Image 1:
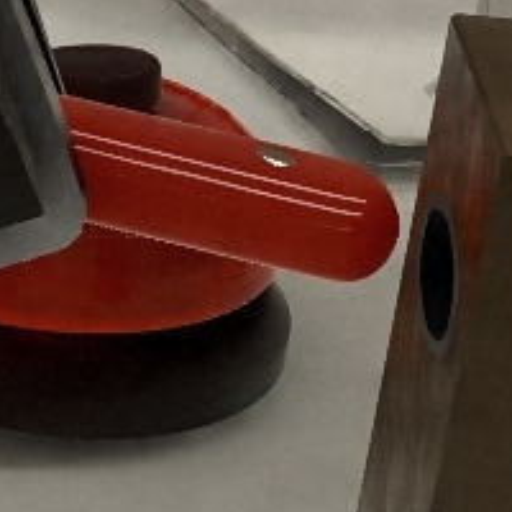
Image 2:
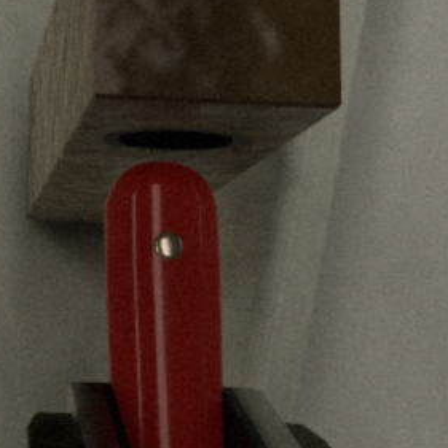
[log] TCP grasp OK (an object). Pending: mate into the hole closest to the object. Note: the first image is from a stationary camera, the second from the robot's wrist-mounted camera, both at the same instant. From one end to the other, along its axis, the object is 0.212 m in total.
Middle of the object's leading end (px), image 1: (395, 233)
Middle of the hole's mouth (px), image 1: (436, 273)
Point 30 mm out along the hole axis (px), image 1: (164, 252)
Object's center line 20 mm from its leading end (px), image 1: (222, 192)
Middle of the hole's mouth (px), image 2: (174, 140)
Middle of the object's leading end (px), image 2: (159, 163)
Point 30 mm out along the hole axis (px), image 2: (172, 322)
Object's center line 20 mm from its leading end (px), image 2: (162, 282)
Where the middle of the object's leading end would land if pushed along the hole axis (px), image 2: (159, 135)
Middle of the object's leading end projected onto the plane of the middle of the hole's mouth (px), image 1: (436, 237)

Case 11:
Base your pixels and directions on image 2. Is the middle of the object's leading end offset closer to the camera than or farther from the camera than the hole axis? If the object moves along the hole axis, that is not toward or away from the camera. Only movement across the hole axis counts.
Closer

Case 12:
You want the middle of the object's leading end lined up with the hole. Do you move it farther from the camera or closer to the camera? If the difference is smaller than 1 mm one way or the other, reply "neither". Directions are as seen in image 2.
Farther

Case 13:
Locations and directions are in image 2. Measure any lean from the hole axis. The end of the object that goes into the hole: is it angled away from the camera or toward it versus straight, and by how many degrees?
Away from the camera, 9°

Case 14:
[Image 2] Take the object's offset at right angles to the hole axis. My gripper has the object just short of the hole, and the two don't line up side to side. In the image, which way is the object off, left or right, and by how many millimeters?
Left, 2.5 mm

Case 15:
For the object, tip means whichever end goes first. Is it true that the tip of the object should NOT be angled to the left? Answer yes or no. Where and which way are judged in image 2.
yes

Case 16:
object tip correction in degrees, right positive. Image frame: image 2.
2
